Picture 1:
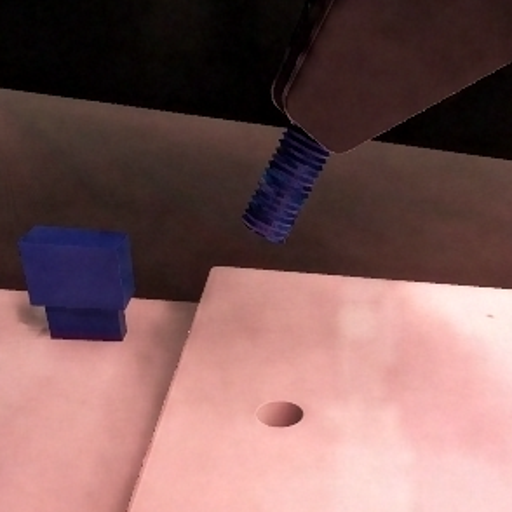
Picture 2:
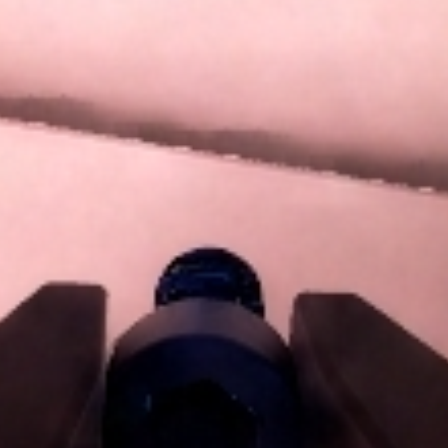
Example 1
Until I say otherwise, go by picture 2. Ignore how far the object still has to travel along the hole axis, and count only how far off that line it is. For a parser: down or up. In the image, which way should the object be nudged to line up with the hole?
down

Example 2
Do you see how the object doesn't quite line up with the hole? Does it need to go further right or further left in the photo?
It needs to go further left.

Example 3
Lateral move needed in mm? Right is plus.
-5.9 mm

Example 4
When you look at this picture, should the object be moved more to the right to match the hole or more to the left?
left

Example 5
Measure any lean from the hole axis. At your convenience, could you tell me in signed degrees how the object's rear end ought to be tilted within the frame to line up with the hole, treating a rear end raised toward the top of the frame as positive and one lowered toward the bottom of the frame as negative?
+24°
